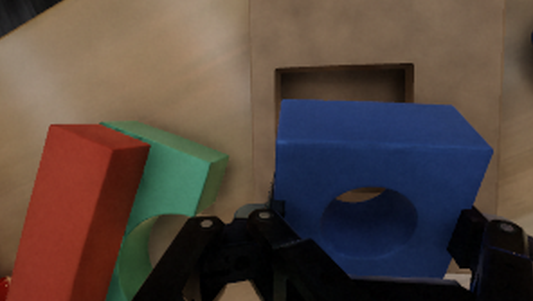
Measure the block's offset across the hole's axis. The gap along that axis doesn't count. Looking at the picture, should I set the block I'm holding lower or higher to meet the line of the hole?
higher
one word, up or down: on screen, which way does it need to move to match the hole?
up
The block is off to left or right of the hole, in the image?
Right
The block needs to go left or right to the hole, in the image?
Left
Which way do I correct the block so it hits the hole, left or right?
left
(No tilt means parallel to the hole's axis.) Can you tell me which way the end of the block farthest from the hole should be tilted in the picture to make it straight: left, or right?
Left
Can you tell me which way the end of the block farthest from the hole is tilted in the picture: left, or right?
Right
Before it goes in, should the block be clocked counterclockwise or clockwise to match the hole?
counterclockwise
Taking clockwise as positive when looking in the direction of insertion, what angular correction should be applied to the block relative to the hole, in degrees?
-5°
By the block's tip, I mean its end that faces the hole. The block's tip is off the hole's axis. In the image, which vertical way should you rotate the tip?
Down
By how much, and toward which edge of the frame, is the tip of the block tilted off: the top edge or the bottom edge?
26° toward the top edge
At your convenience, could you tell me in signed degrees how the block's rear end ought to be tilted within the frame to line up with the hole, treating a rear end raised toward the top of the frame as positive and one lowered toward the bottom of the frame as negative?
+26°
